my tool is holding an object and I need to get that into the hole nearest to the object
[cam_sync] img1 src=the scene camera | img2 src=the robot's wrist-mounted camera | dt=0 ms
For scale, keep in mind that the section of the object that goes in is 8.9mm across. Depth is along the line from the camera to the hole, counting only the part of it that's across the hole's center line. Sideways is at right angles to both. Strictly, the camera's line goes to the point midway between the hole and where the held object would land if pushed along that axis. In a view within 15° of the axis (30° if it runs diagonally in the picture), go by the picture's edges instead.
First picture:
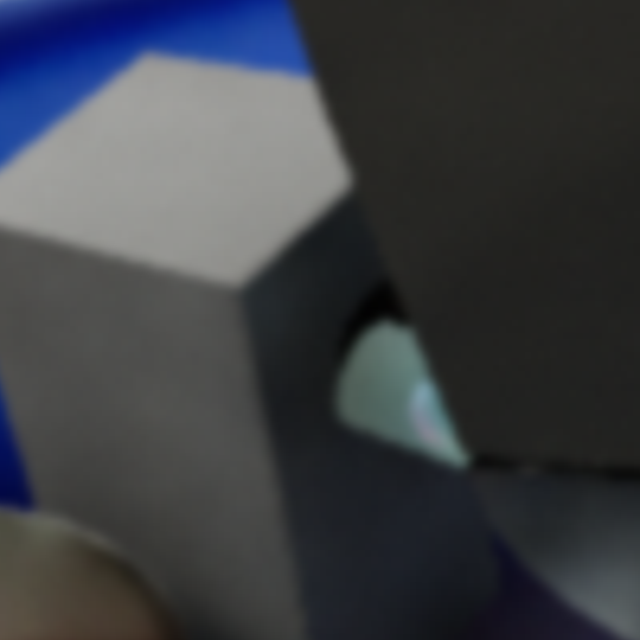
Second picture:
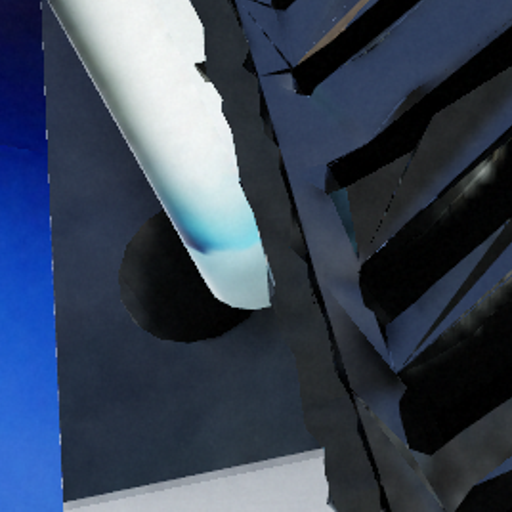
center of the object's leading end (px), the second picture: (258, 259)
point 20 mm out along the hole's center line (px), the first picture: (616, 411)
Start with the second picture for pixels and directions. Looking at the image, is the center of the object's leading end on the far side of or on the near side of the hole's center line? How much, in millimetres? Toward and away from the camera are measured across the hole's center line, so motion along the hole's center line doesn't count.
near side, 4.1 mm
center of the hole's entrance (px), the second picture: (195, 267)
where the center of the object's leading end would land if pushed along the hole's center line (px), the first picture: (339, 365)
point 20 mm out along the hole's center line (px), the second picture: (110, 132)
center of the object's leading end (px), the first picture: (368, 373)
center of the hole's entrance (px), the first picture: (383, 348)
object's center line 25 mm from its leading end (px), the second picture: (153, 52)
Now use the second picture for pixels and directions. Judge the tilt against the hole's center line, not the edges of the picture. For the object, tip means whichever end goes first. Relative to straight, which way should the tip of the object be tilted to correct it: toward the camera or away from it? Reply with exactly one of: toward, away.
away
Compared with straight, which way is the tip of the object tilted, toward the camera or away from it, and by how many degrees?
Toward the camera, 4.3°
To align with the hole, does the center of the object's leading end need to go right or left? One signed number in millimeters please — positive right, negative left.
-4.7
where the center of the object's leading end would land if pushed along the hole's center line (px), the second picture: (267, 275)
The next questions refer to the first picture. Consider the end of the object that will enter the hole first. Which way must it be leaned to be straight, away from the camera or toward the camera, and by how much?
Away from the camera, 3.2°
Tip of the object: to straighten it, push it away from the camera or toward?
Away
